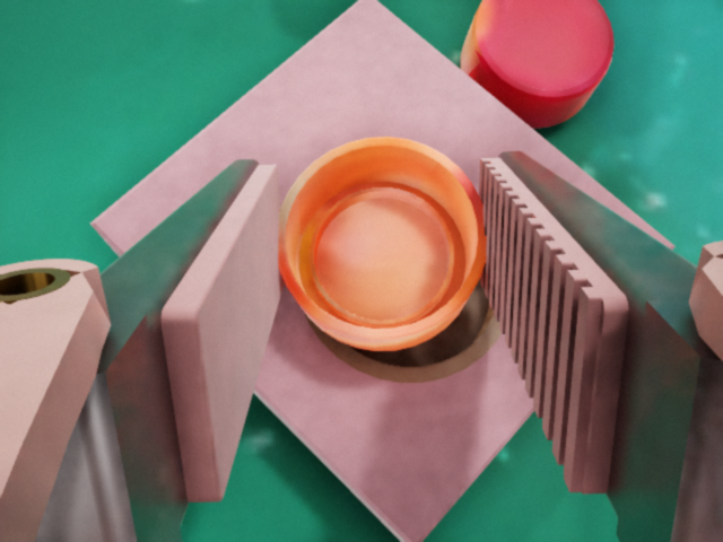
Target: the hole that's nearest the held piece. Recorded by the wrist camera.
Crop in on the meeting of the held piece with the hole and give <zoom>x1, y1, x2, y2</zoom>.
<zoom>210, 110, 630, 530</zoom>
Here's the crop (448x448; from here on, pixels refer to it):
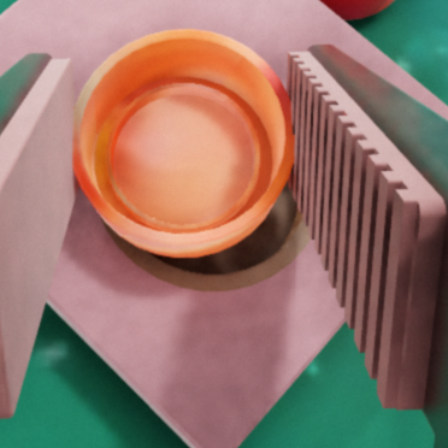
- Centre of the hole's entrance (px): (210, 173)
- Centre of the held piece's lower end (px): (183, 161)
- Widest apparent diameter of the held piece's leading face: 197 px
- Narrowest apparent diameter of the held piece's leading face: 187 px
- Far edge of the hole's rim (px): (237, 84)
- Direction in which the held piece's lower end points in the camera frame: [0.00, 0.30, 0.95]
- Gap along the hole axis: 0.3 cm
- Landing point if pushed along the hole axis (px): (181, 167)
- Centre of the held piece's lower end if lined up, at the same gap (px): (212, 167)
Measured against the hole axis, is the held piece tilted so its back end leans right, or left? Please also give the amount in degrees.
3 degrees left
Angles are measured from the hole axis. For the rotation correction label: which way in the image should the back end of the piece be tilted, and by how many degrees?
Right, 3°
